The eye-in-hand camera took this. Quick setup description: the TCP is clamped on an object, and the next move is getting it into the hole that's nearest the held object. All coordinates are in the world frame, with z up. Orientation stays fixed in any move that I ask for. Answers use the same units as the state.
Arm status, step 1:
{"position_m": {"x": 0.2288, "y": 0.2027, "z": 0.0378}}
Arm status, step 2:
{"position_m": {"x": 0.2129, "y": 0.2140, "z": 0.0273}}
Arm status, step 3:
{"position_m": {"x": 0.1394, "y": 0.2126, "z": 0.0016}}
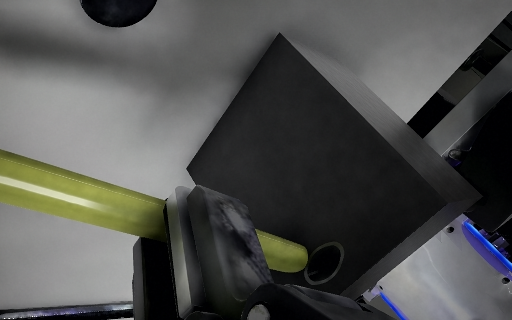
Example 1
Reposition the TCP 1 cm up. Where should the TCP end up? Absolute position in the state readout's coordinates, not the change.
{"x": 0.1394, "y": 0.2126, "z": 0.0116}
